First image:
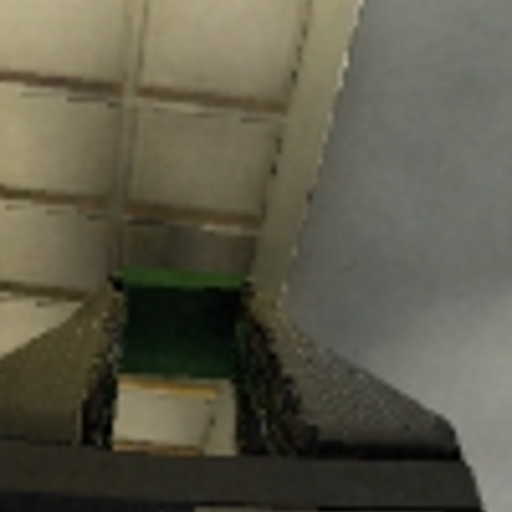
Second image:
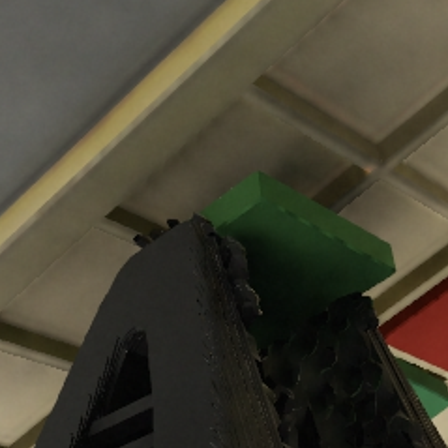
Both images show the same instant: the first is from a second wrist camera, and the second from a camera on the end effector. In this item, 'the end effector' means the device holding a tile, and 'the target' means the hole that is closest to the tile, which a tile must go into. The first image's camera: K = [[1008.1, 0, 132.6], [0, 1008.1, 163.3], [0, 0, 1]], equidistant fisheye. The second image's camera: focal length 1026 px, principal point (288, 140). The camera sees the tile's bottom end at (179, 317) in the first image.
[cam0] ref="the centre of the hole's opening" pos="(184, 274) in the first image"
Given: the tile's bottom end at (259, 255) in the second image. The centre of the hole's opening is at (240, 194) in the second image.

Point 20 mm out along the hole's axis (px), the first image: (176, 350)
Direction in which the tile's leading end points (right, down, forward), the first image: [0.04, -0.57, 0.82]
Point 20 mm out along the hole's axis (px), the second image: (272, 305)
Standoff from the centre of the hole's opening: 11.5 mm
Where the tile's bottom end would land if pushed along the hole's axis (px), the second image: (241, 193)
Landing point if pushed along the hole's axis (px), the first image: (183, 275)
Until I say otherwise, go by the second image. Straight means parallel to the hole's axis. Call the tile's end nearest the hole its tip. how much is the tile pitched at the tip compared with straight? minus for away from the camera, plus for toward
+2°
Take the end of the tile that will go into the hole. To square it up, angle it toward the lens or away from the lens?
Away from the lens
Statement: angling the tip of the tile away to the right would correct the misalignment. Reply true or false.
false
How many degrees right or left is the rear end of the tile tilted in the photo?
8° left.
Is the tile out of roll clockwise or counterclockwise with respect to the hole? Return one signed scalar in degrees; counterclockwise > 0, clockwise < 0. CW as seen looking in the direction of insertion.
1
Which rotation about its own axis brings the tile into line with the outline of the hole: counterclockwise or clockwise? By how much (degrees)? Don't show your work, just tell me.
1 deg clockwise
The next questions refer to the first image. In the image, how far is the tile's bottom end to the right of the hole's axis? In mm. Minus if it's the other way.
-0.1
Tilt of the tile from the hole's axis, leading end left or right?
Left
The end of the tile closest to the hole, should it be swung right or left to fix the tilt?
It should be swung right.
